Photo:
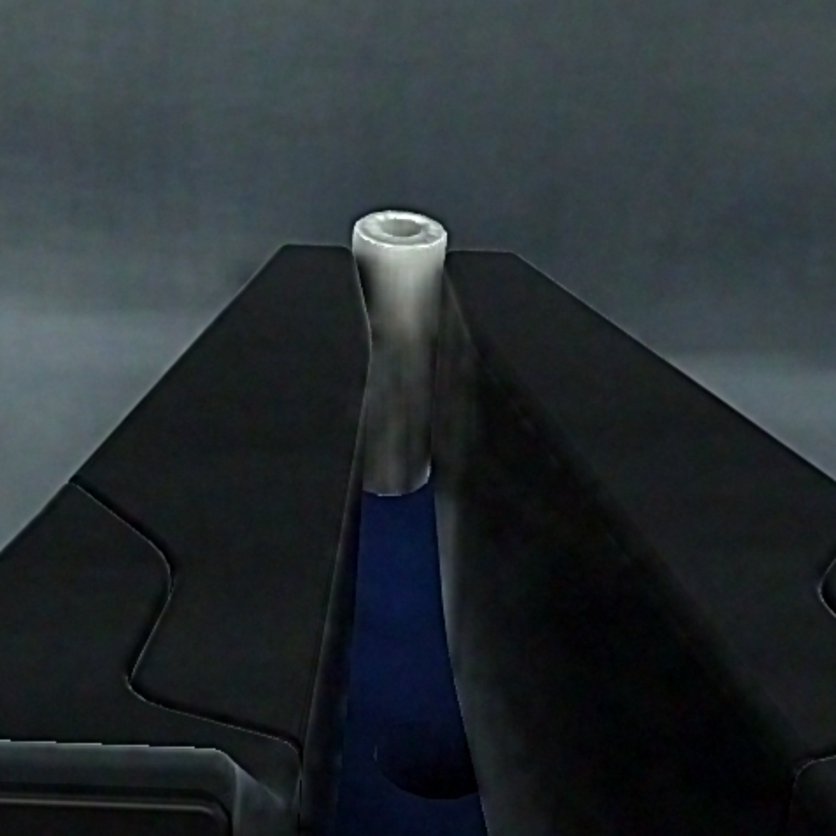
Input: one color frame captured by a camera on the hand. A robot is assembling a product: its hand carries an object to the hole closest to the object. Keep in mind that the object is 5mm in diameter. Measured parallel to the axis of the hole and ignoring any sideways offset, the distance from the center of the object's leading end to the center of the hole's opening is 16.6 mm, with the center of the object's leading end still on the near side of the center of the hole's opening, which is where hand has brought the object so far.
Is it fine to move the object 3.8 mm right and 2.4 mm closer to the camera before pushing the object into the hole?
Yes. It's already straight, so go ahead.
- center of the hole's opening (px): (433, 758)
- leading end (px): (384, 473)
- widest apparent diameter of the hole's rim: 120 px
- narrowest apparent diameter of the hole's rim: 78 px
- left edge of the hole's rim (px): (373, 751)
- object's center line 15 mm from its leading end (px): (400, 228)
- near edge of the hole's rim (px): (432, 798)
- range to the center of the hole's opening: 12.1 cm
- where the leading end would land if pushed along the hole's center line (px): (370, 723)
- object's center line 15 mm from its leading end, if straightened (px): (399, 226)
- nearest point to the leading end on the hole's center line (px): (451, 503)
